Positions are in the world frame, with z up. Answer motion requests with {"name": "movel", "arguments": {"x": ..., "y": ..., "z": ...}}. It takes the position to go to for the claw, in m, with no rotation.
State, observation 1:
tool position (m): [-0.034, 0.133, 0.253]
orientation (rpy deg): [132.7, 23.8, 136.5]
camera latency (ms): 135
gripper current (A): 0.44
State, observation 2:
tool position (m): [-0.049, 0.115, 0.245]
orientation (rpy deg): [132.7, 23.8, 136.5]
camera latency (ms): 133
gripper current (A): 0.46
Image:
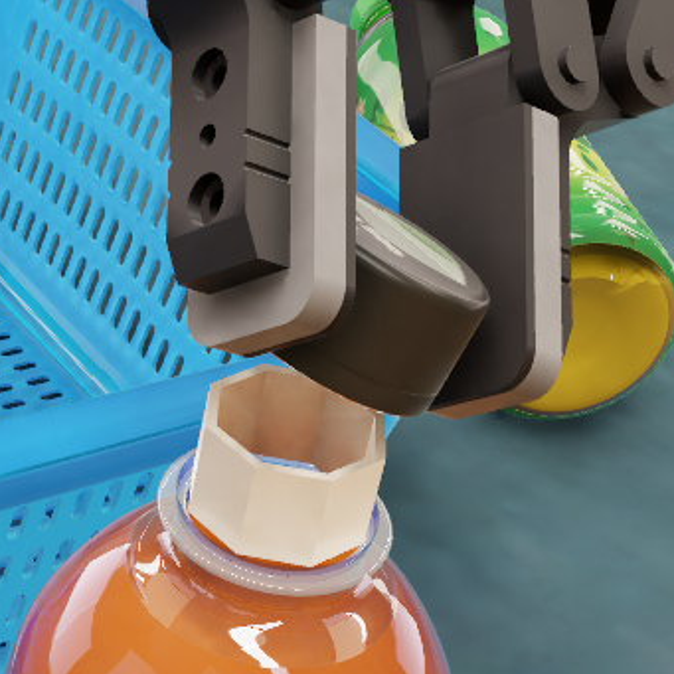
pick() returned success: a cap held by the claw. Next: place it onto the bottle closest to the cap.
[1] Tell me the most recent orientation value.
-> [132.7, 23.8, 136.5]

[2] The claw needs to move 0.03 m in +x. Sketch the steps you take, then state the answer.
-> Now at [-0.049, 0.115, 0.245]
Move by [0.030, 0.000, 0.000]
x: -0.049 + 0.030 = -0.019
y: 0.115 + 0.000 = 0.115
z: 0.245 + 0.000 = 0.245
So: {"name": "movel", "arguments": {"x": -0.019, "y": 0.115, "z": 0.245}}

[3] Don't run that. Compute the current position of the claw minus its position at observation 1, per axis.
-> [-0.015, -0.018, -0.008]

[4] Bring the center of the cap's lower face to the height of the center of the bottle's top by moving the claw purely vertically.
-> {"name": "movel", "arguments": {"x": -0.049, "y": 0.115, "z": 0.232}}
